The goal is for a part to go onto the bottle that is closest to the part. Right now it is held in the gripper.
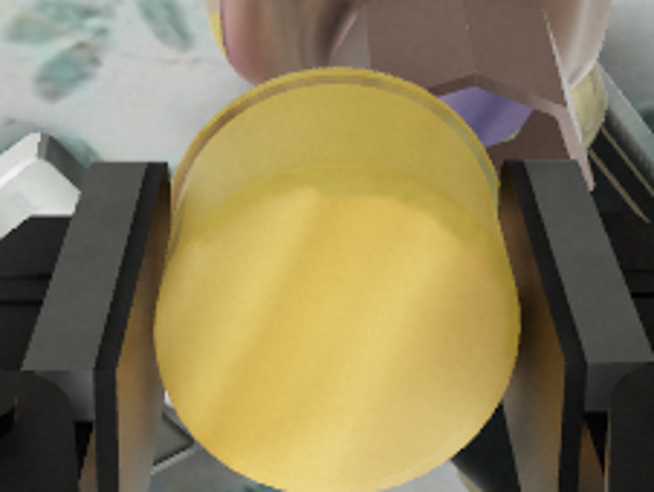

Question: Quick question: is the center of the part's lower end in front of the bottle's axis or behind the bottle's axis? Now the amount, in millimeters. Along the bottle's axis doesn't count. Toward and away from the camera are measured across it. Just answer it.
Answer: In front, 1.3 mm

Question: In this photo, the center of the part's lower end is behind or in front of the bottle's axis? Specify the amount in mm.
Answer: In front, 1.3 mm

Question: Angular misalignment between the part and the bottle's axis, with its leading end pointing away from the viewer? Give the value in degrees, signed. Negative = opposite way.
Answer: +15.3

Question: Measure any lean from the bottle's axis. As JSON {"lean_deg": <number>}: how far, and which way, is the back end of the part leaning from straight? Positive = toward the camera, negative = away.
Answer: {"lean_deg": 15.3}
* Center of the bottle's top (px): (463, 184)
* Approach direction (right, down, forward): [-0.09, -0.49, 0.87]
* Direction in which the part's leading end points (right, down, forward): [-0.08, -0.24, 0.97]
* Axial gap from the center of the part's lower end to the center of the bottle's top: 5.6 mm
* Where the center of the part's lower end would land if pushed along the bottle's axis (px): (333, 188)
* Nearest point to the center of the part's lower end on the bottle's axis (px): (468, 222)
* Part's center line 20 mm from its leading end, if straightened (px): (342, 382)
